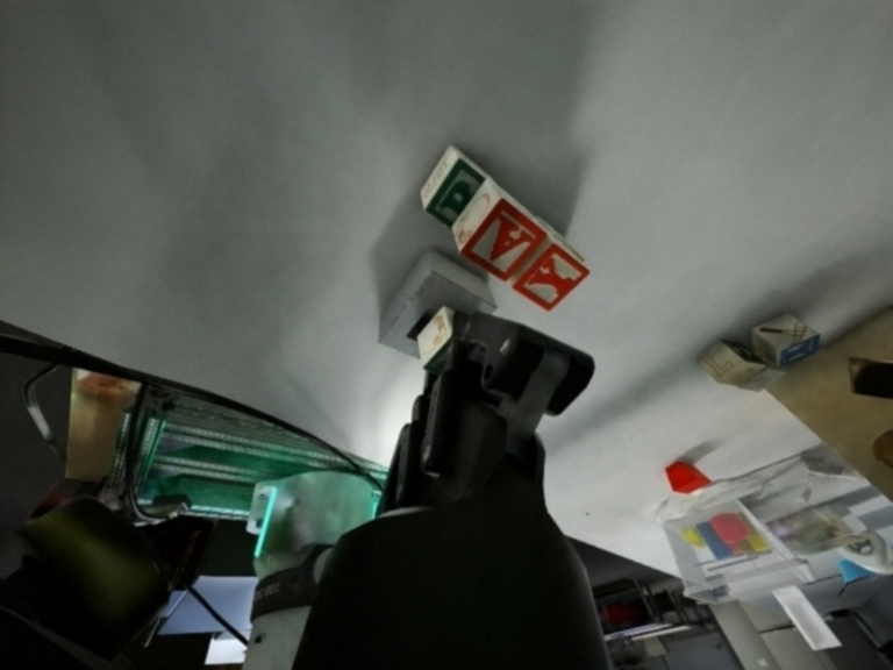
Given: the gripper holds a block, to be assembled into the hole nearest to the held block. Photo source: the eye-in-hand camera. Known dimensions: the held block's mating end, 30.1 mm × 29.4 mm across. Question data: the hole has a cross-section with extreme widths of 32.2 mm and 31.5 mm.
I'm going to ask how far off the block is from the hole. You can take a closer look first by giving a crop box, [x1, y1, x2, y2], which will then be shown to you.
[360, 250, 520, 410]
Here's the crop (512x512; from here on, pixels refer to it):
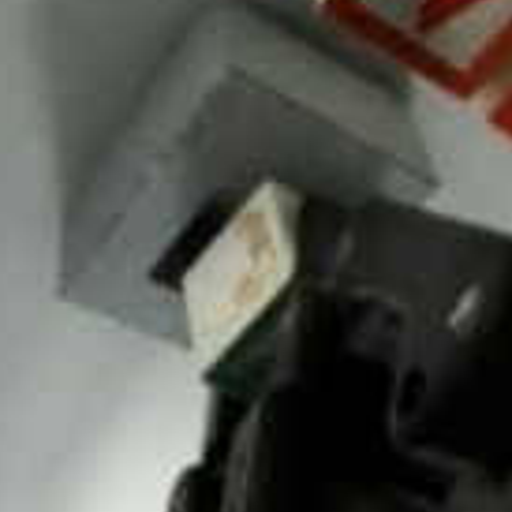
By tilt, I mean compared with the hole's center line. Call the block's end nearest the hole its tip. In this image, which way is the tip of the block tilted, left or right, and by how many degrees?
Left, 4.3 degrees
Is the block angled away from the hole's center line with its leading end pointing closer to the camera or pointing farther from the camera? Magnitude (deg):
1.6 degrees farther
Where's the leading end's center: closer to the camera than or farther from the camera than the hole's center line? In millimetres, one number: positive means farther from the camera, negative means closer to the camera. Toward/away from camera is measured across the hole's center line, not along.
-0.7
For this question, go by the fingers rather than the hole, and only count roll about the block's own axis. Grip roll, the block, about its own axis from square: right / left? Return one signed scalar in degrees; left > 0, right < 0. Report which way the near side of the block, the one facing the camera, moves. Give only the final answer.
-11.4
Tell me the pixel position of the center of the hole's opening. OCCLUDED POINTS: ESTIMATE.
[249, 257]
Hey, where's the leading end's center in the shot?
[279, 258]
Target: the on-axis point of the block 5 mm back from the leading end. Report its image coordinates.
[284, 273]
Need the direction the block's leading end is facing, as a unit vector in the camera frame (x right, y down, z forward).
[-0.19, -0.61, 0.77]
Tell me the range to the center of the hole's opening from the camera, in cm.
21.5 cm
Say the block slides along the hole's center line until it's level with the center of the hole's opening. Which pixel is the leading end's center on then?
[278, 250]
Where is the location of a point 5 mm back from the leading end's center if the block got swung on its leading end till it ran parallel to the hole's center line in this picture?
[282, 274]
